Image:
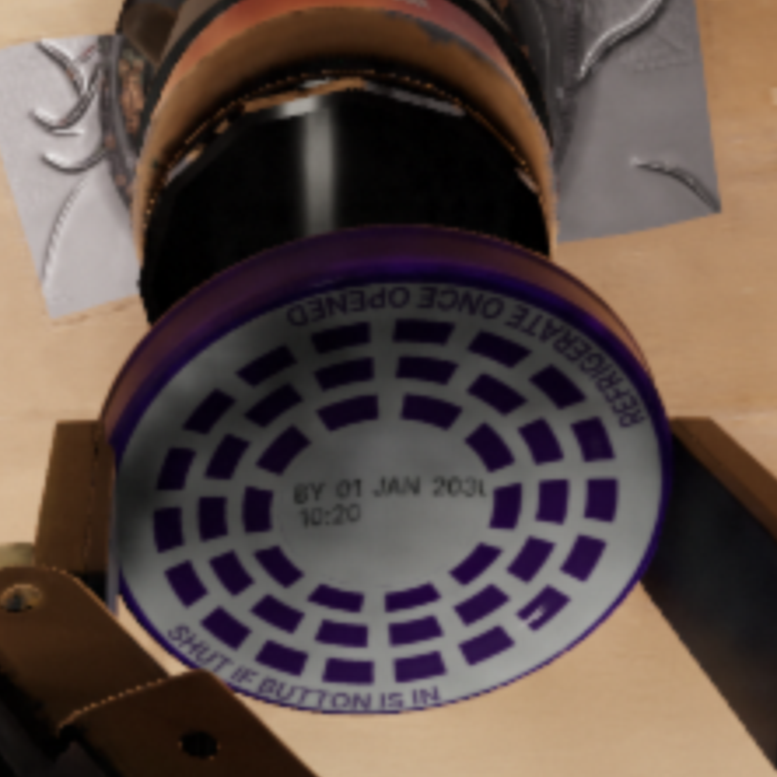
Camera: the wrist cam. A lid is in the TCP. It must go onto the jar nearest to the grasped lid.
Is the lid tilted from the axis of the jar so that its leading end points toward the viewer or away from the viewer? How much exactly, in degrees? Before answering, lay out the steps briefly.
Leading end at [372, 469]
10 mm back along its center line: [386, 525]
If it were straight, that would be at [376, 512]
The difference has a component of 14.4 px away from the viewer
At about 7.81 px/mm, that's 14.4 / 7.81 = 1.8 mm
Its rear end leans asin(1.8 / 10) = 10° that way, so its leading end points toward the viewer
Answer: 10° toward

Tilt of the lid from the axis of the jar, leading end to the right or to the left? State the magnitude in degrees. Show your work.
Leading end at [372, 469]
10 mm back along its center line: [386, 525]
If it were straight, that would be at [376, 512]
The difference has a component of 9.4 px to the right
At about 9.01 px/mm, that's 9.4 / 9.01 = 1.0 mm
Its rear end leans asin(1.0 / 10) = 6° that way, so its leading end points to the left
Answer: 6° left

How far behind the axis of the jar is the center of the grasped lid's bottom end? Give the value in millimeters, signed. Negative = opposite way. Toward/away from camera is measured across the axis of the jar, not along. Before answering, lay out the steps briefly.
Leading end at [372, 469], jar at [343, 291]
Gap along the axis ≈ 40.7 mm
Pushed straight on, it lands at [360, 335]
Its miss has a component of 44.5 px away from the viewer
Scale that way ≈ 6.33 px/mm
Offset = 44.5 / 6.33 = 7.0 mm
Answer: +7.0
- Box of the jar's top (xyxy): [137, 88, 558, 476]
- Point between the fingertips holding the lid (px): [363, 473]
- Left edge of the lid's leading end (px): [93, 501]
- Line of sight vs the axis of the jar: 21°
